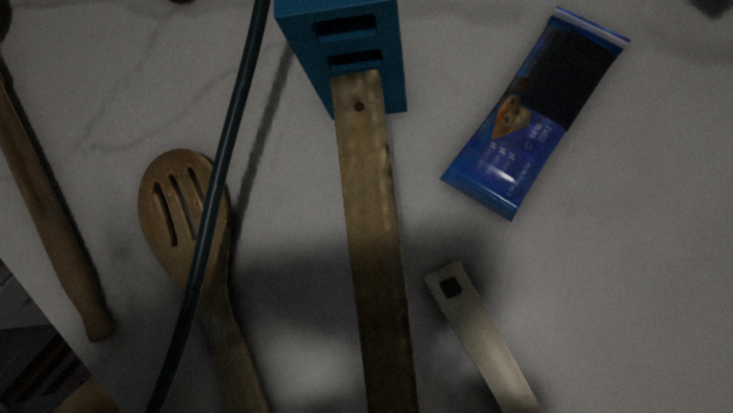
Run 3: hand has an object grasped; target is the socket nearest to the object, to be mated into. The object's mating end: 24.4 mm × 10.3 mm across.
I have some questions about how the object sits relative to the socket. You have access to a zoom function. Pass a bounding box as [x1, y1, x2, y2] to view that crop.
[230, 0, 470, 240]
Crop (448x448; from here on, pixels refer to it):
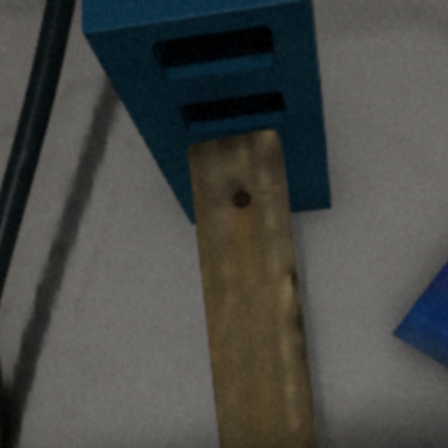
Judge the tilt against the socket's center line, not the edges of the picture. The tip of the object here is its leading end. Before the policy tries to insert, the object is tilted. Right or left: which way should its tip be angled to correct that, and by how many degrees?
Right, 3 degrees
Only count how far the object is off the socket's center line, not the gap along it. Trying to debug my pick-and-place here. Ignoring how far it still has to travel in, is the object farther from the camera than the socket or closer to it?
Closer
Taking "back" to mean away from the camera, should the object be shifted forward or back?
back
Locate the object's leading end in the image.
(234, 143)
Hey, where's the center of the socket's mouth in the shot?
(233, 113)
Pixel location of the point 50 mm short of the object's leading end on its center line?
(255, 322)
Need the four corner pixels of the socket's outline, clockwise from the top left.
(175, 105), (282, 90), (288, 121), (188, 134)
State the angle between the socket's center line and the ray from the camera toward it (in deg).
57 degrees
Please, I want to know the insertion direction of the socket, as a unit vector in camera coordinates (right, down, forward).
[-0.05, -0.98, 0.20]
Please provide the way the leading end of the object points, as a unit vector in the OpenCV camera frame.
[-0.11, -0.97, 0.22]
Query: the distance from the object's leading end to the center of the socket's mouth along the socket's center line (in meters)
0.0128 m
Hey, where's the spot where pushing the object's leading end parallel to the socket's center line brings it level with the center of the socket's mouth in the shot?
(232, 100)
